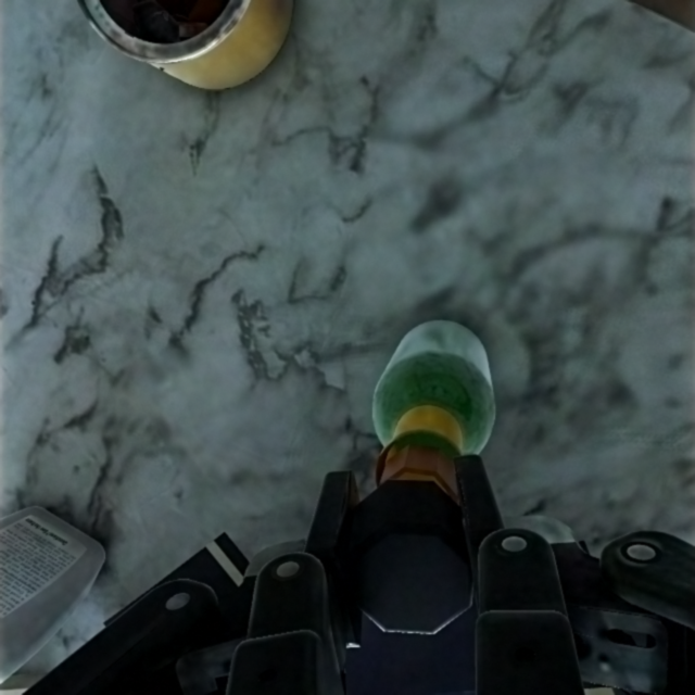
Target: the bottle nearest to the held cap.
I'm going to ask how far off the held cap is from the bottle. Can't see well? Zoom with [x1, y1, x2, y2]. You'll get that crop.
[290, 390, 530, 630]
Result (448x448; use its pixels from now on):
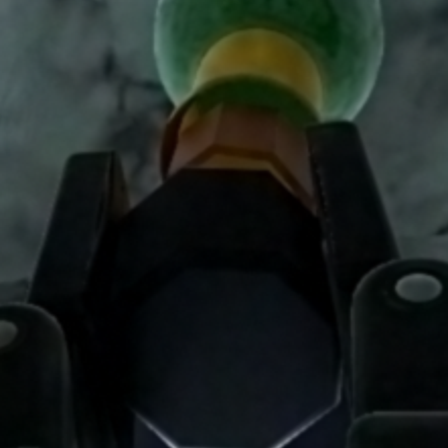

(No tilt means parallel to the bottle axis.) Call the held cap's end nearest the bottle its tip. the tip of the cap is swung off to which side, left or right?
left

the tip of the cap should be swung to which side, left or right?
right

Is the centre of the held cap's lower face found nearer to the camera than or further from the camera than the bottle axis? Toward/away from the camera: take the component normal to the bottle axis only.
Nearer

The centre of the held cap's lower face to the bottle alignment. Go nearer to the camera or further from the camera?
Further

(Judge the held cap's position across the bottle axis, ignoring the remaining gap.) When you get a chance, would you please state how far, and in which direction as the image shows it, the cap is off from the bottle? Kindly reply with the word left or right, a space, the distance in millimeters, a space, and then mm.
left 1 mm

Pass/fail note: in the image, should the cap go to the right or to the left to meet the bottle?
To the right

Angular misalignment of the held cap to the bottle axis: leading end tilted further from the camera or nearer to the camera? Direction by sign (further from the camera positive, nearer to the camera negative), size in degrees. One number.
-3

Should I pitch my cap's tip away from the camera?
Yes.
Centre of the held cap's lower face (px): (221, 253)
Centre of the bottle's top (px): (236, 216)
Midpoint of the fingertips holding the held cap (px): (217, 202)
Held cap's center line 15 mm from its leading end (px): (224, 325)
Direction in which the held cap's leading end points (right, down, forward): [0.07, -0.26, 0.96]
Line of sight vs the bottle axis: 25°

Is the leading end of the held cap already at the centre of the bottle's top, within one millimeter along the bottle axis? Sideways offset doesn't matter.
No
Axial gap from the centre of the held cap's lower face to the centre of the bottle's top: 18 mm
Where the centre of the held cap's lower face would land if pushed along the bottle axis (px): (232, 194)
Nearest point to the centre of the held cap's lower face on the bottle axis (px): (225, 278)
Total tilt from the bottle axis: 8°
